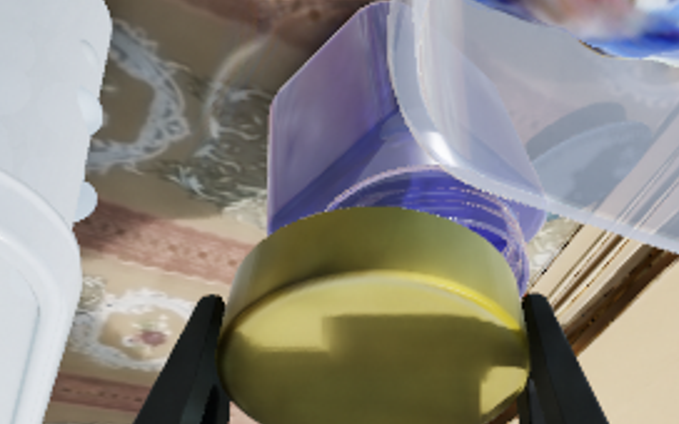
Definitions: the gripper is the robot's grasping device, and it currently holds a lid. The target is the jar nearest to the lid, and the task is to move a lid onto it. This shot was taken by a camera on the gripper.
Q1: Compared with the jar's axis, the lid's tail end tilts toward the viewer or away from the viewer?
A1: toward
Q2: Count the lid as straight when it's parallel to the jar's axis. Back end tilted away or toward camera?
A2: toward
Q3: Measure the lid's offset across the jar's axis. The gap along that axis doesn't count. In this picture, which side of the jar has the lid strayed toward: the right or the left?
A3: It has strayed toward the left.
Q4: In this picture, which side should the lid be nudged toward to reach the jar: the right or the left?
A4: It should be nudged toward the right.
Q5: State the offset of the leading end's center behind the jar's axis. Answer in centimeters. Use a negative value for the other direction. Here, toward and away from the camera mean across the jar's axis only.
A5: -2.0
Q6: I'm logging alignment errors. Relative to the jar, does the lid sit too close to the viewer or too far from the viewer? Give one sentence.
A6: It sits too close to the viewer.
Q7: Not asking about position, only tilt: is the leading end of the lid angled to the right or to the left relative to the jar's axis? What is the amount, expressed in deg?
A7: right, 7°
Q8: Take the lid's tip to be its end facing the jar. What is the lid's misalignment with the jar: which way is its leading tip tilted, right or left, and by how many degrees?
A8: Right, 7 degrees
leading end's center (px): (375, 310)
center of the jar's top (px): (426, 294)
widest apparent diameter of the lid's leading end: 287 px
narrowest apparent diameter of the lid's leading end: 182 px
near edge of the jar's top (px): (416, 220)
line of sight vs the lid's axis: 52°
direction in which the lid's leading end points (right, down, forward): [-0.03, -0.65, 0.76]
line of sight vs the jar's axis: 53°
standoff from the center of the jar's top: 1.6 cm
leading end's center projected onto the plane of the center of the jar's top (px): (367, 249)
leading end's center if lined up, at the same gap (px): (438, 352)
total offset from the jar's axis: 2.3 cm
